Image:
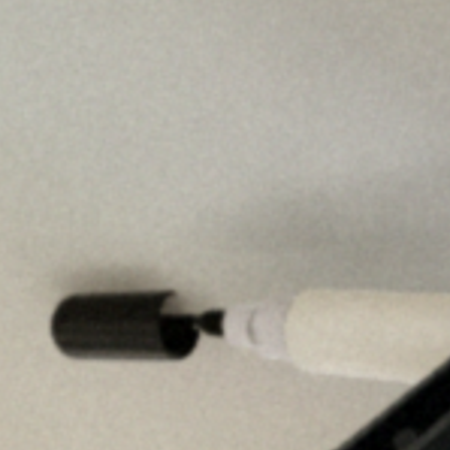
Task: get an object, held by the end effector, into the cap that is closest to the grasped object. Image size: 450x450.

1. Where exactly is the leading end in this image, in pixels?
(195, 321)
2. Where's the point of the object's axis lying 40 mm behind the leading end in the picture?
(438, 339)
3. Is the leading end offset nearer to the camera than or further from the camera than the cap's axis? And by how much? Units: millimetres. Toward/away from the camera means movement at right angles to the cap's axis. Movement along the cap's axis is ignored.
Nearer, 8.3 mm
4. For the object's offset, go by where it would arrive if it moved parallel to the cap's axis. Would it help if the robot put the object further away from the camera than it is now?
Yes
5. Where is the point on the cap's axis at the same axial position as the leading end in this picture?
(231, 324)
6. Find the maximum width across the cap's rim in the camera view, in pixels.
60 px
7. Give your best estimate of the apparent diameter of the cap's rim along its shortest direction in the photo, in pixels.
38 px
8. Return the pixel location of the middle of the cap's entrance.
(179, 325)
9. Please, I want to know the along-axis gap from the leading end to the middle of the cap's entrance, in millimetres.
9.7 mm
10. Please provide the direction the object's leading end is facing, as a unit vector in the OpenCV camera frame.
[-0.73, -0.01, 0.68]
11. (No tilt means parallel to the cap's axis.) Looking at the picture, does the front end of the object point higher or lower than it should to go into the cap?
higher
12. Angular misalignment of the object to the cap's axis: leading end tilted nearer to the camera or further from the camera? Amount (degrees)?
Further, 4 degrees
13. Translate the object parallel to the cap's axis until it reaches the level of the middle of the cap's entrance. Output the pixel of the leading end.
(143, 322)
